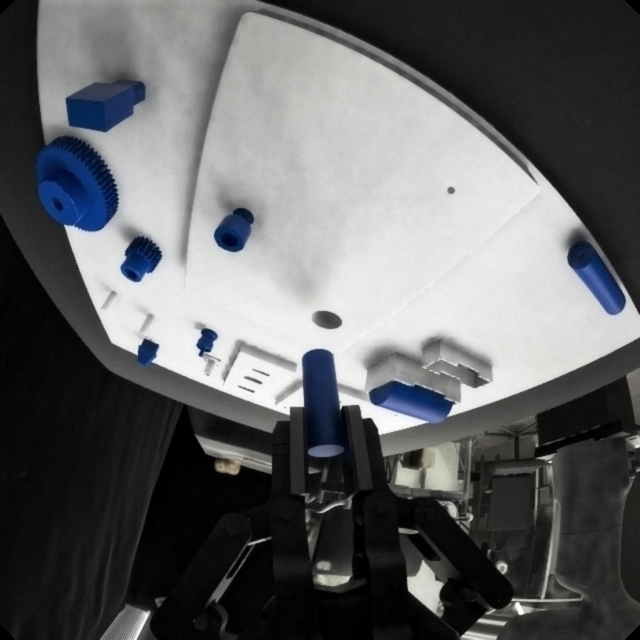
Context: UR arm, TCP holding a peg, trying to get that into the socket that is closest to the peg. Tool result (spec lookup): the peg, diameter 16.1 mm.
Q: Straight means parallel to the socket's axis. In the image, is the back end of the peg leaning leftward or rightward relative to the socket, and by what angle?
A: Rightward, 14.0°
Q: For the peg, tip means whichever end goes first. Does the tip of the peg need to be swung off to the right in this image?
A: Yes.
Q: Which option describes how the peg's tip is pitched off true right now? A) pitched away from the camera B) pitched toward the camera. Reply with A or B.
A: A
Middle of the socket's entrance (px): (326, 320)
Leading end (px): (317, 358)
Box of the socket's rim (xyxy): [311, 311, 341, 329]
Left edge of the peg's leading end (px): (301, 357)
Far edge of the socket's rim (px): (324, 328)
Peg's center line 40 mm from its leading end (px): (324, 431)
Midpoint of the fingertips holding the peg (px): (323, 429)
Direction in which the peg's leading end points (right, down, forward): [-0.07, -0.71, 0.70]
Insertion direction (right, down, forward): [0.20, -0.81, 0.54]
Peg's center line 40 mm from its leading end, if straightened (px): (300, 435)
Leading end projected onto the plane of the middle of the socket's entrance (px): (326, 320)
